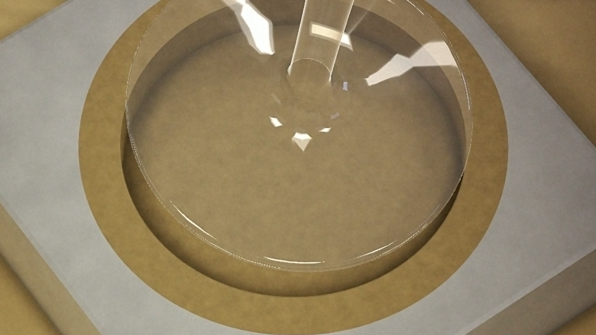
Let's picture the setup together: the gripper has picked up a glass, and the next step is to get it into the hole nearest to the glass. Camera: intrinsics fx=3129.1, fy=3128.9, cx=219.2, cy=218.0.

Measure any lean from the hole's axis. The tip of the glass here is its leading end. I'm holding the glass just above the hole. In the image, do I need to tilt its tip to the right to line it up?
Yes
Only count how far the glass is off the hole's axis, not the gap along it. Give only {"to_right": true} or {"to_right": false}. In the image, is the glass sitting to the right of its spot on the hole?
{"to_right": true}
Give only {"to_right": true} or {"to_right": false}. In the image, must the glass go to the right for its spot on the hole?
{"to_right": false}
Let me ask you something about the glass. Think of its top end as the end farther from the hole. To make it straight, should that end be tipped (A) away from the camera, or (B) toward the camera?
A
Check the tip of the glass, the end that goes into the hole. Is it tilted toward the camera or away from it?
Away from it
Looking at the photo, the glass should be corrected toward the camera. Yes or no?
Yes
